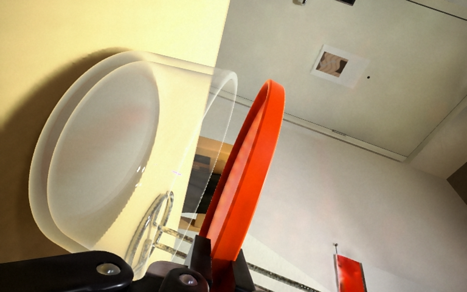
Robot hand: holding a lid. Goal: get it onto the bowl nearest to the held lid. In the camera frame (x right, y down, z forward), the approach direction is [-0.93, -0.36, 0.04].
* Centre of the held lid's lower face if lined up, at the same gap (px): (222, 185)
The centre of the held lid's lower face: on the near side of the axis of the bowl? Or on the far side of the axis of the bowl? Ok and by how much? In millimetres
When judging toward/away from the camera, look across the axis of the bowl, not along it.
Hard to tell from this view: probably between 10.0 mm to the near side and 14.0 mm to the far side. I'd look again from closer, or from another side.
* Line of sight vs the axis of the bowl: 83 deg
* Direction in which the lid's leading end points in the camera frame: [-0.93, -0.38, -0.05]
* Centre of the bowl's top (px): (200, 176)
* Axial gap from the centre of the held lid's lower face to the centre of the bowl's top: 16.9 mm
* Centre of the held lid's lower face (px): (221, 187)
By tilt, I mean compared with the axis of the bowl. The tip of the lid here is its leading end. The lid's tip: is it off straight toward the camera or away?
Toward, by 5°.
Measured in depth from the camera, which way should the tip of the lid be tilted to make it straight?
Away from the camera
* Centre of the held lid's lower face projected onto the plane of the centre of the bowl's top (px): (199, 179)
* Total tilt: 5 deg
